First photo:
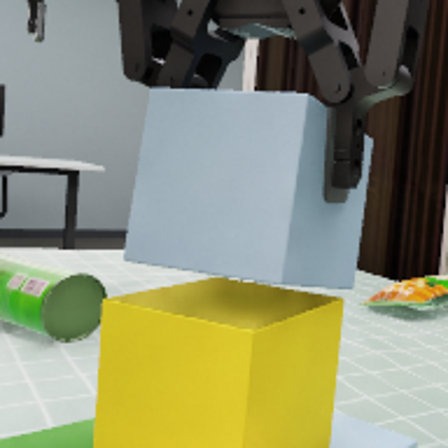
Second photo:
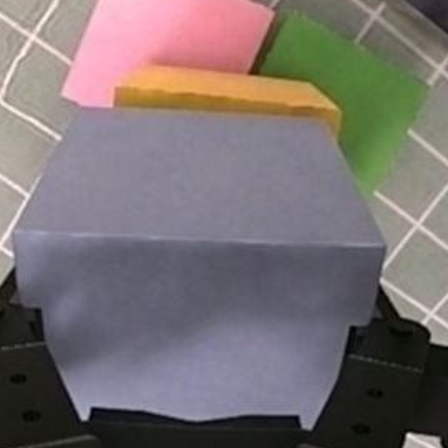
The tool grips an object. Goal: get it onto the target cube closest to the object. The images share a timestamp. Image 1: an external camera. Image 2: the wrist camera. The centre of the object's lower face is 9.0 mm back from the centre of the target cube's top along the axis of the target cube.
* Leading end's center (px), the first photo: (247, 278)
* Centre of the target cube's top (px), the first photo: (233, 297)
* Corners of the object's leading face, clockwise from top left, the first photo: (119, 263), (222, 272), (355, 290), (281, 285)
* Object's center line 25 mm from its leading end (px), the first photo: (255, 219)
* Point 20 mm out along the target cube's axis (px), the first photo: (236, 250)
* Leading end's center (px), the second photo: (197, 218)
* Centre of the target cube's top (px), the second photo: (216, 207)
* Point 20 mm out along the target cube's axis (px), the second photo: (215, 229)
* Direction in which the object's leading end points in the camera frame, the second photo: [0.03, -0.41, 0.91]
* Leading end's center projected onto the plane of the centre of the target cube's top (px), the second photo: (198, 209)
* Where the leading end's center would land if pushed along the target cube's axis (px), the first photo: (245, 299)

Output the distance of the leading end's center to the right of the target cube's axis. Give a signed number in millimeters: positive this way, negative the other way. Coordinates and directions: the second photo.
-5

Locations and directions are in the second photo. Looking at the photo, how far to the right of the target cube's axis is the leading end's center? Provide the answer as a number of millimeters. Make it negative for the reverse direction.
-5

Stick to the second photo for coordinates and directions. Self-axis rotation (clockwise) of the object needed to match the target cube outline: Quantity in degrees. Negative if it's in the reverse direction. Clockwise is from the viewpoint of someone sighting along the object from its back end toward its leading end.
3

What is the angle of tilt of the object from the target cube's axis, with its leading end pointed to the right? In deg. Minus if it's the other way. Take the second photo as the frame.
-2

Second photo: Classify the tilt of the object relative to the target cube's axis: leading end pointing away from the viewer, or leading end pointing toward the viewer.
Toward

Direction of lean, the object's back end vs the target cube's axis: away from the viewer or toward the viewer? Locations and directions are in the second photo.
Away

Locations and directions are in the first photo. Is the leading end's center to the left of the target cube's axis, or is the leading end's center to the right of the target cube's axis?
Right
